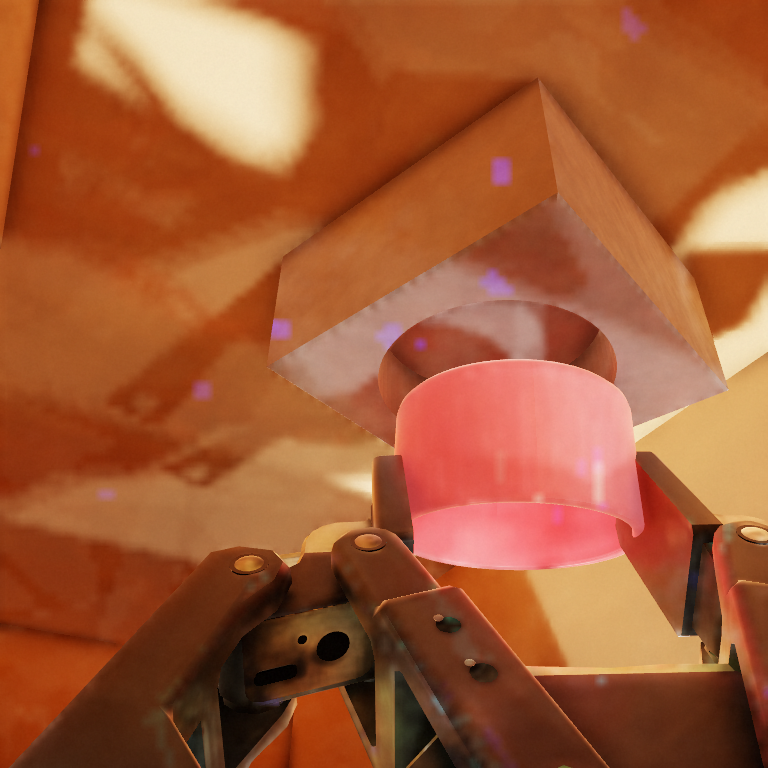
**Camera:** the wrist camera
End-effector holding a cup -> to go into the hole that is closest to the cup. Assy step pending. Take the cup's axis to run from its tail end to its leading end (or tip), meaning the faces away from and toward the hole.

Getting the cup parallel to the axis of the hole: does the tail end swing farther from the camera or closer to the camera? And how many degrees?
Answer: 10° closer
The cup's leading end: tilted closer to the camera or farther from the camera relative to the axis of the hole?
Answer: closer
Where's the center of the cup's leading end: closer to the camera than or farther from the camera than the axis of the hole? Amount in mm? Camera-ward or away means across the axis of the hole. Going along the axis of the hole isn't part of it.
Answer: 2.1 mm farther
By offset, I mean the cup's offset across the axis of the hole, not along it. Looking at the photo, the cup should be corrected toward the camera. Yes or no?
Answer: Yes
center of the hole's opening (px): (495, 381)
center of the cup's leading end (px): (510, 408)
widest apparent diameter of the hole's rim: 239 px
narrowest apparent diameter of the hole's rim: 144 px
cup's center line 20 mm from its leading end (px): (513, 490)
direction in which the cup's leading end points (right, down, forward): [0.05, -0.89, 0.46]
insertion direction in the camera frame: [0.02, -0.80, 0.61]
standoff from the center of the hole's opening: 6.6 mm
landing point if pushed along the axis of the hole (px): (508, 385)
